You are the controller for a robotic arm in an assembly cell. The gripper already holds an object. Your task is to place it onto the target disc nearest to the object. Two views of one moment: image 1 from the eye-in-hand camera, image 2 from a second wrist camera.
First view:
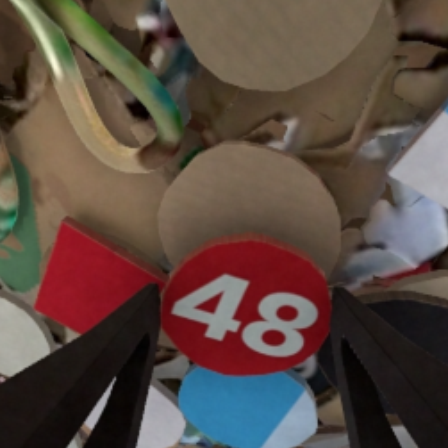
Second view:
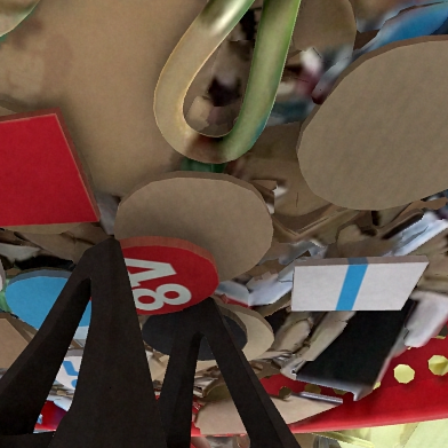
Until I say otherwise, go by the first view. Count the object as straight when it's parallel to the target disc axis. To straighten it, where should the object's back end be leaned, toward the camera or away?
It should be leaned away from the camera.

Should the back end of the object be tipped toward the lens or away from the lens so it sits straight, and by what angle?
Away from the lens, 2°

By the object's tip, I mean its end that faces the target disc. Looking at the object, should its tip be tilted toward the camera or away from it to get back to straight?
toward

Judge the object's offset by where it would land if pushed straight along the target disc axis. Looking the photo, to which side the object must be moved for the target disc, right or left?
Left

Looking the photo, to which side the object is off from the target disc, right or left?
Right

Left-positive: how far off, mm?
-4.8 mm

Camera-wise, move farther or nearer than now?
Nearer

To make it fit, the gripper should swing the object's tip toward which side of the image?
Right

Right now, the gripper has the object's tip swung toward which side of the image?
Left

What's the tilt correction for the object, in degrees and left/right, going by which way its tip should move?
9° right
